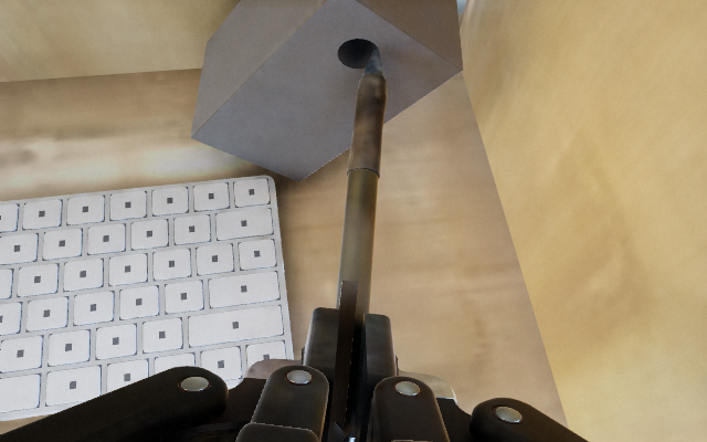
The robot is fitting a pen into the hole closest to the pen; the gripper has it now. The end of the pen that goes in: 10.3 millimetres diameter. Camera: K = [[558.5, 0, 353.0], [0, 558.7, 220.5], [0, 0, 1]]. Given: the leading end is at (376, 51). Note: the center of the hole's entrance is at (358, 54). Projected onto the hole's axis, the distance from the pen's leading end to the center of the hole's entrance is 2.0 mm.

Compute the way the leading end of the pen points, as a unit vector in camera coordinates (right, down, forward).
[0.09, -0.91, 0.41]
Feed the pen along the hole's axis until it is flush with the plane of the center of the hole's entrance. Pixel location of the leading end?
(376, 47)
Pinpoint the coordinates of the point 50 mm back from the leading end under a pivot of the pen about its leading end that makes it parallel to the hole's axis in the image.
(376, 173)
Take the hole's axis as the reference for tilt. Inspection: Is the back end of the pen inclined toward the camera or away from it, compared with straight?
The back end is inclined 2° away from the camera.
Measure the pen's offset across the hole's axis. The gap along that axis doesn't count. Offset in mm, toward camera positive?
3 mm
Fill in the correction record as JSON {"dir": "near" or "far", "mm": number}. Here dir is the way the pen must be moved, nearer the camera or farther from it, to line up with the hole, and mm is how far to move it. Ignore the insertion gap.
{"dir": "far", "mm": 3}
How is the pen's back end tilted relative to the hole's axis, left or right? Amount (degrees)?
Left, 4°
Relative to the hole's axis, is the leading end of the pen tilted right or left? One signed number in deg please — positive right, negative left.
+4
